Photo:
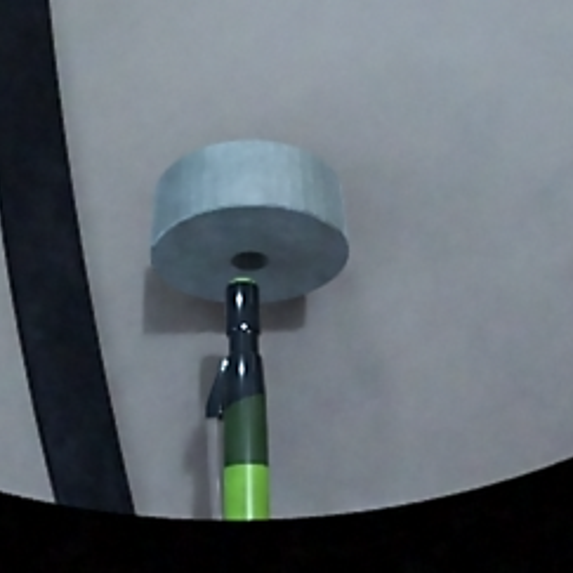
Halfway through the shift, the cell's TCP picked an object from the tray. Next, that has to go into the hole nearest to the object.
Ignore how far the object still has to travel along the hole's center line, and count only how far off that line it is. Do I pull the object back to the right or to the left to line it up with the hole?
right

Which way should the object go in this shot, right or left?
It should go right.

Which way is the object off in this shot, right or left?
It's off to the left.
